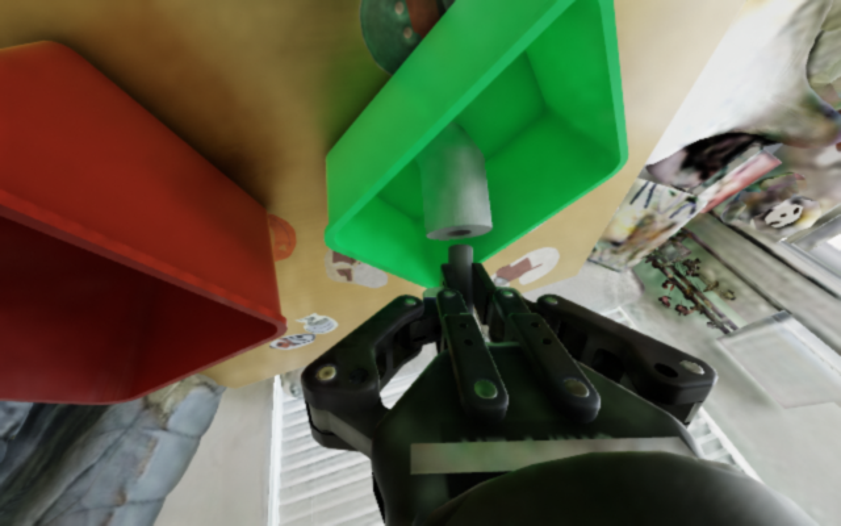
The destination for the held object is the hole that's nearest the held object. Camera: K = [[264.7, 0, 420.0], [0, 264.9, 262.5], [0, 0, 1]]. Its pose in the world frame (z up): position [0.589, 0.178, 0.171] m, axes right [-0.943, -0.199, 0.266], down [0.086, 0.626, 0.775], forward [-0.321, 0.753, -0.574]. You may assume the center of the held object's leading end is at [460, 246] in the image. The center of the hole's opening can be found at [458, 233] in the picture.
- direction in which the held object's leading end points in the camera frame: [0.01, -0.98, 0.18]
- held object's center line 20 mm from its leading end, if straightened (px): [463, 277]
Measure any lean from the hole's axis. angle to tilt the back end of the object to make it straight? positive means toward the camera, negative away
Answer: -5.2°
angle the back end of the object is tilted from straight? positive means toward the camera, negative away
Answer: +5.2°
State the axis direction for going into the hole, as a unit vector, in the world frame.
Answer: [-0.04, -0.52, -0.85]
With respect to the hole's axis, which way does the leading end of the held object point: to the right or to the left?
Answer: right
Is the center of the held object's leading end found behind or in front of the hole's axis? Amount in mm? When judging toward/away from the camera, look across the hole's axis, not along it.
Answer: Hard to tell from this view: somewhere between 4.0 mm in front and 13.0 mm behind. A closer look or another angle would help.
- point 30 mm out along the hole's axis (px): [463, 279]
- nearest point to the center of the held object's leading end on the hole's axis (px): [459, 245]
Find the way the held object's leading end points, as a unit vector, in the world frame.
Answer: [-0.16, -0.48, -0.86]
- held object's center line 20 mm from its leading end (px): [460, 277]
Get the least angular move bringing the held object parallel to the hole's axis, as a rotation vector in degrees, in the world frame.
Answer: [-2, -6, 4]
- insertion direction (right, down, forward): [-0.08, -0.99, 0.11]
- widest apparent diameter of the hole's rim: 27 px
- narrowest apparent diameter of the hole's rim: 5 px
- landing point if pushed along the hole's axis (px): [458, 233]
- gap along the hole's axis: 8.3 mm
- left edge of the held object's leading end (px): [447, 246]
